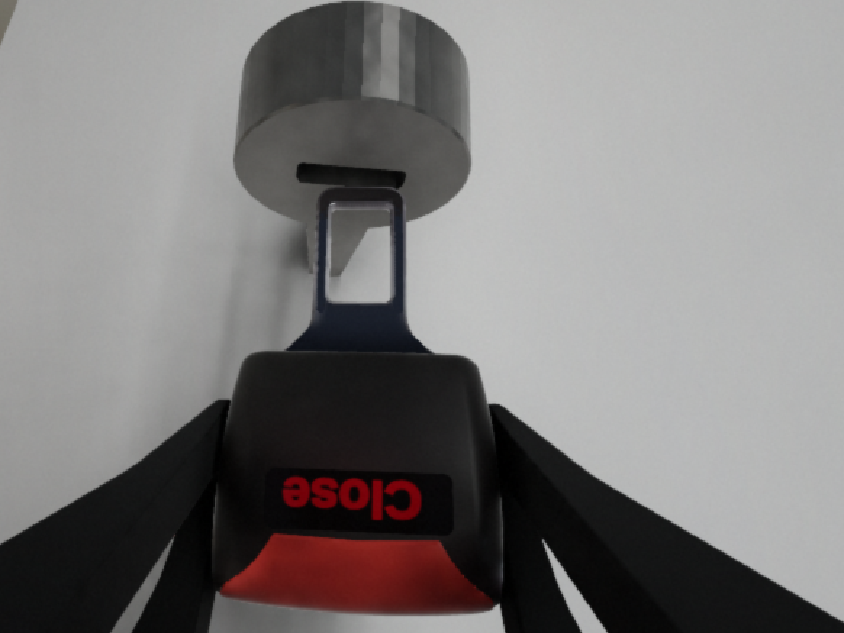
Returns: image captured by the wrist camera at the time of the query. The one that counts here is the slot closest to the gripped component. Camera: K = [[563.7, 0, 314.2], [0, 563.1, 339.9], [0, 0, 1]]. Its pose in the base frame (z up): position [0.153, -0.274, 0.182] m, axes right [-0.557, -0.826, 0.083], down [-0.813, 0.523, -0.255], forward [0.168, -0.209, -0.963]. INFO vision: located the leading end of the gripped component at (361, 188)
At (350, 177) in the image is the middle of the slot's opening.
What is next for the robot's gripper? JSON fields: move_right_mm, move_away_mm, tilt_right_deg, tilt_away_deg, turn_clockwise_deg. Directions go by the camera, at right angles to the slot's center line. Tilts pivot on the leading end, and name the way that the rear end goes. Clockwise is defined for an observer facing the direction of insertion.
{"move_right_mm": -2.6, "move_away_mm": 3.5, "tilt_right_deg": -1, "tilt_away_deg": 3, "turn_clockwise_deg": 8}

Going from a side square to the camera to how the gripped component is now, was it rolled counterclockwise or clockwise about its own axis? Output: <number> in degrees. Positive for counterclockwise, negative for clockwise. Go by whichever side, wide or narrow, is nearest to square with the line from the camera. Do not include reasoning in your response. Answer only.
0

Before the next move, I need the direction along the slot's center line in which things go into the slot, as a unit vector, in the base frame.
[0.80, -0.60, 0.00]

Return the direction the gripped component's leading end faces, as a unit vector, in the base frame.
[0.80, -0.60, -0.05]

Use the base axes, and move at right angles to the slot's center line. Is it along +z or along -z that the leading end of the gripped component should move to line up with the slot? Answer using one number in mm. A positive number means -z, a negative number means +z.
3.9

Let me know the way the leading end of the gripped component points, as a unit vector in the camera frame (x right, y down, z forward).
[0.04, -0.95, 0.31]

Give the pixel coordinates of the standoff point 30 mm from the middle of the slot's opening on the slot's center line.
(345, 297)

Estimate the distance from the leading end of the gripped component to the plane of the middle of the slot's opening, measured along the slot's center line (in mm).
5.1

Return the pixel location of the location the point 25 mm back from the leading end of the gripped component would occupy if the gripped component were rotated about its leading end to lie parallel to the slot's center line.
(357, 292)

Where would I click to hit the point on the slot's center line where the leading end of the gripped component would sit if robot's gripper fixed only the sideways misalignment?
(349, 196)

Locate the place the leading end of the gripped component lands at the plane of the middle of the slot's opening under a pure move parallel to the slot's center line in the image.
(362, 168)

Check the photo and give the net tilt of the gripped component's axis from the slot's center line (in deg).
3

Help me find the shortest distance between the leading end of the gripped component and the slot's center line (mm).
4.4
